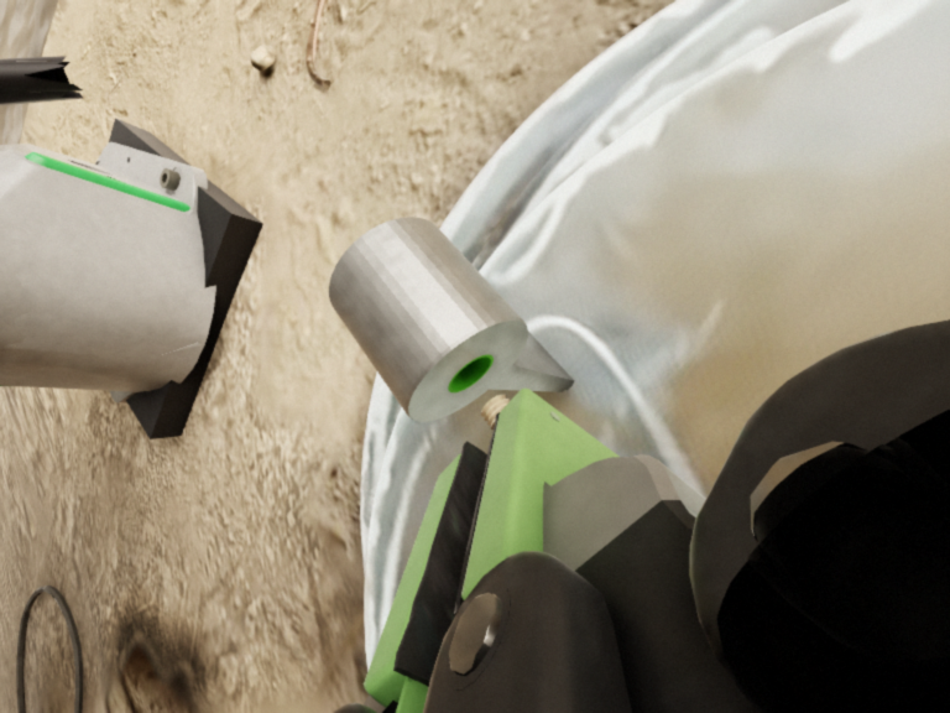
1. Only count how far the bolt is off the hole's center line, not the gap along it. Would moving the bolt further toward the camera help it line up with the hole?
Yes
